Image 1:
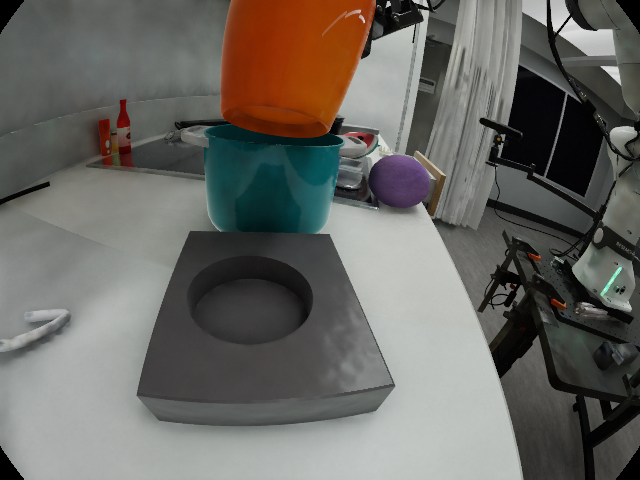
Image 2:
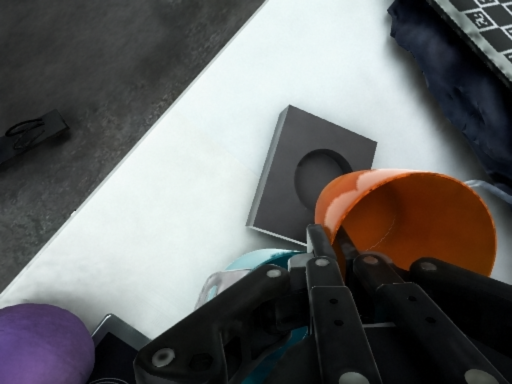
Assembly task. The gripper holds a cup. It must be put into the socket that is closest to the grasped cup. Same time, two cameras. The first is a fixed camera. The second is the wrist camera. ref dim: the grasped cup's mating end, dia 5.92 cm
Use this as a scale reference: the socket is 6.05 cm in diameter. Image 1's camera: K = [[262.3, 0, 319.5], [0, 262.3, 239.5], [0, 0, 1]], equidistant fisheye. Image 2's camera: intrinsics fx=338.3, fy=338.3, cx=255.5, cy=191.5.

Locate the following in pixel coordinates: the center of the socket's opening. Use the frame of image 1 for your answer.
[249, 292]
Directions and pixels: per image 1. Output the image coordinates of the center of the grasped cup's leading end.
[274, 124]
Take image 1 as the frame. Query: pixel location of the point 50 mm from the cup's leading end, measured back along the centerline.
[294, 37]
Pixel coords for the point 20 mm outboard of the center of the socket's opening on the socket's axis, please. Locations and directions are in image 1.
[248, 257]
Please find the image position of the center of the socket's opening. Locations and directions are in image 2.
[325, 181]
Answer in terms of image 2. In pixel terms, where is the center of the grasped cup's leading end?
[352, 210]
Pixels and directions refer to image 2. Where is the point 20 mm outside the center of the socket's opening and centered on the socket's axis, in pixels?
[336, 178]
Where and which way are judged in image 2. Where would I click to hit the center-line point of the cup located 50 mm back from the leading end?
[385, 236]
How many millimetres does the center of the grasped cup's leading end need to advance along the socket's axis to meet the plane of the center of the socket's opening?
71.6 mm
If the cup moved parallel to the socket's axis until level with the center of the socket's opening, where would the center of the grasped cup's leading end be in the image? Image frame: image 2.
[307, 214]
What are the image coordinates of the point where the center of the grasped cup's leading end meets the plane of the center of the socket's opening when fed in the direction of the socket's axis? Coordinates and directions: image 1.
[265, 253]
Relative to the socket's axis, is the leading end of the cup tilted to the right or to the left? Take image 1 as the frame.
left
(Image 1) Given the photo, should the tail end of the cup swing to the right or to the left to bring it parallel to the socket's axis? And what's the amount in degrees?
left, 5°
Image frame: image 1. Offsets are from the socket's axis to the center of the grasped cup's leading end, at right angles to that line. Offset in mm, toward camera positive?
-33.3 mm
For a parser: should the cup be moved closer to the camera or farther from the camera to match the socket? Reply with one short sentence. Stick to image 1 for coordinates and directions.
It should be moved closer to the camera.
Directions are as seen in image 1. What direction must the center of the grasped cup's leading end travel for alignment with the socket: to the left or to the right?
left
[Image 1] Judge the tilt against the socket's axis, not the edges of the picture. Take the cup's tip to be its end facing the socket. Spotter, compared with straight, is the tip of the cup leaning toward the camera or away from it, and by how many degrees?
Toward the camera, 21°
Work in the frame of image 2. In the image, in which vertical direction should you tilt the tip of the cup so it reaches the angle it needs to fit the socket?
Down
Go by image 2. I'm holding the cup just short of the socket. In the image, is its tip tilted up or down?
Up
